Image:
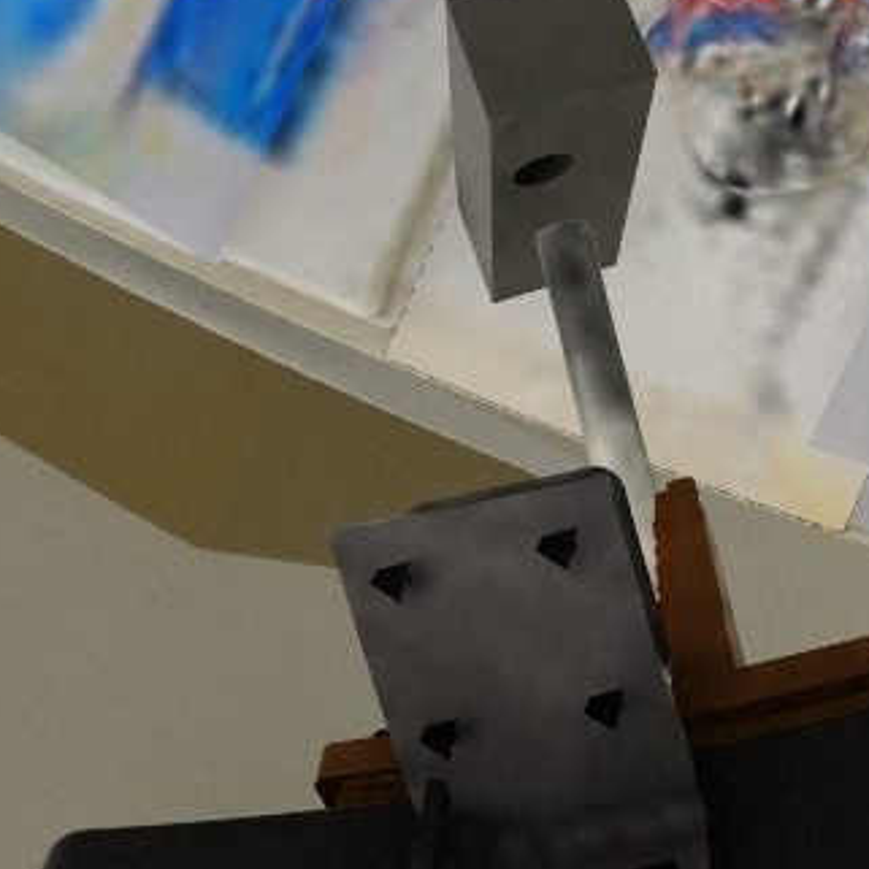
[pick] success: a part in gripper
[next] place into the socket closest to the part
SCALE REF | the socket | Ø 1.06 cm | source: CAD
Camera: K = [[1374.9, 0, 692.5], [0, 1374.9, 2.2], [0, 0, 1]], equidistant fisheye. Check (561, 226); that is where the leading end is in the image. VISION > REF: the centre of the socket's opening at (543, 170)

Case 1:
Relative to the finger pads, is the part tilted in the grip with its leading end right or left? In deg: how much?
1 degree left
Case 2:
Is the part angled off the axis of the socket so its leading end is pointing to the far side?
No
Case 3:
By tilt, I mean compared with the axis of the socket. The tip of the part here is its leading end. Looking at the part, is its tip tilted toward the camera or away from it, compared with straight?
toward
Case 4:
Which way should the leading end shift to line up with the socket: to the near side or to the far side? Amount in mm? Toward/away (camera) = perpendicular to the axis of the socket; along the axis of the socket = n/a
2.4 mm to the near side
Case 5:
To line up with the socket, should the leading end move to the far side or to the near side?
Near side
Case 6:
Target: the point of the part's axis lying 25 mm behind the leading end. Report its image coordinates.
(597, 375)
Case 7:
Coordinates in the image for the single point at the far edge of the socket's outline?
(547, 181)
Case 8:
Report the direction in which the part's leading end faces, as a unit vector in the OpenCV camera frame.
[-0.25, -0.90, 0.35]
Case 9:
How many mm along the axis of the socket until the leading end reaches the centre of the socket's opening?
9.5 mm
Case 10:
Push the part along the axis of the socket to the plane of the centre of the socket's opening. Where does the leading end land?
(542, 176)
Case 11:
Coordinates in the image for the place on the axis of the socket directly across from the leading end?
(562, 221)
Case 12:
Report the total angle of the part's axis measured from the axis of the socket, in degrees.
10
